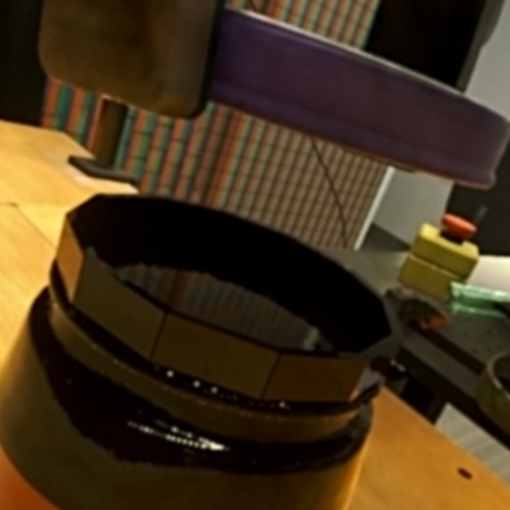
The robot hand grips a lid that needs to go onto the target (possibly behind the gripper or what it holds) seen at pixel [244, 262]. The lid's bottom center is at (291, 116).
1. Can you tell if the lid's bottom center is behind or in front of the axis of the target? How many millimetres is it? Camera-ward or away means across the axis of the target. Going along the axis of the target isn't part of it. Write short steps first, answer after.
Bottom at (291, 116), target at (244, 262)
Gap along the axis ≈ 25.5 mm
Pushed straight on, it lands at (239, 256)
Its miss has a component of 4.1 px away from the viewer
Scale that way ≈ 1.84 px/mm
Offset = 4.1 / 1.84 = 2.2 mm
Answer: 2.2 mm behind
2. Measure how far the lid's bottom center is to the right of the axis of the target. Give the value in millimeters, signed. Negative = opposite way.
-1.3
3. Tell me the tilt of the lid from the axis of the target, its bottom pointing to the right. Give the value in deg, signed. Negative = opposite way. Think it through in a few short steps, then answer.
Bottom at (291, 116)
10 mm back along its center line: (311, 52)
If it were straight, that would be at (315, 53)
The difference has a component of 3.8 px to the left
At about 6.46 px/mm, that's 3.8 / 6.46 = 0.6 mm
Its top leans asin(0.6 / 10) = 3° that way, so its bottom points to the right
Answer: 3
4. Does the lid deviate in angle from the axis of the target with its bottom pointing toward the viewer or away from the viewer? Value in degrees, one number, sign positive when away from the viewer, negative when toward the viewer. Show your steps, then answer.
If it were straight, the lid would be seen about 85° from end-on
It's seen about 87° from end-on
Its top leans 87 - 85 = 2° away from the viewer, so its bottom points toward the viewer
Answer: -2
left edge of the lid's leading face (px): (88, 46)
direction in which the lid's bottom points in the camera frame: [-0.31, 0.89, 0.34]
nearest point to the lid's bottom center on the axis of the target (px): (298, 120)
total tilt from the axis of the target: 4°
